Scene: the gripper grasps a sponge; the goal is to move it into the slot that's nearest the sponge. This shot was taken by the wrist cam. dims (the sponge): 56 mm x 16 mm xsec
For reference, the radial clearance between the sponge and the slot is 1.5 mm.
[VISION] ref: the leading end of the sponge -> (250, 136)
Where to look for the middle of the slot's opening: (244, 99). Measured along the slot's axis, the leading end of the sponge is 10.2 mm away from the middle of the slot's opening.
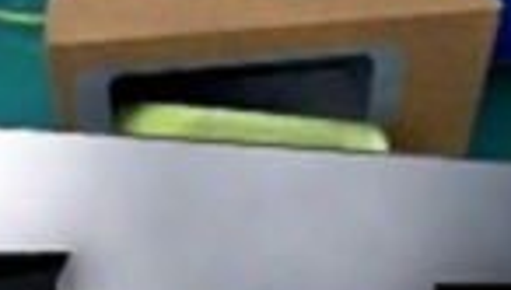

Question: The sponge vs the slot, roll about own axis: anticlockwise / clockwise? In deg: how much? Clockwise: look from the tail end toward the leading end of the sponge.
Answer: 3.2° clockwise
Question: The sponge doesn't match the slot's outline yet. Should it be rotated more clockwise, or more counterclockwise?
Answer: It should be rotated more counterclockwise.
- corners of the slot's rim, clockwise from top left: (106, 76), (376, 52), (367, 119), (115, 144)
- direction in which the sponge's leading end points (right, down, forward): [0.07, -0.58, 0.81]
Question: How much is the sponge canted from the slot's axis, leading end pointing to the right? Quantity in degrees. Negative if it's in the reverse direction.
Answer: 12.7
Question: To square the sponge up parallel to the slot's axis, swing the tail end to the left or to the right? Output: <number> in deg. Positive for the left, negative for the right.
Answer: -12.7
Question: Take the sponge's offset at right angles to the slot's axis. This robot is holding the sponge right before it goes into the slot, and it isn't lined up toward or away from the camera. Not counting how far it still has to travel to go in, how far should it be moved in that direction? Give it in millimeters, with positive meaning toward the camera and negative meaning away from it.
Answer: +2 mm
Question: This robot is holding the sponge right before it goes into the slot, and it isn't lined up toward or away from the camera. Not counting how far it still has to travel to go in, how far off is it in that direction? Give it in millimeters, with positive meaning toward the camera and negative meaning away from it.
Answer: -2 mm
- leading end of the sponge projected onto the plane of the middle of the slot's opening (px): (243, 107)
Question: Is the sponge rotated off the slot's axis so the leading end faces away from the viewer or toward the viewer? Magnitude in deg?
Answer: 3.1° away
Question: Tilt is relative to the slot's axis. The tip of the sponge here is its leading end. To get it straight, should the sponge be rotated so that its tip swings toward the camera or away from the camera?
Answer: Toward the camera
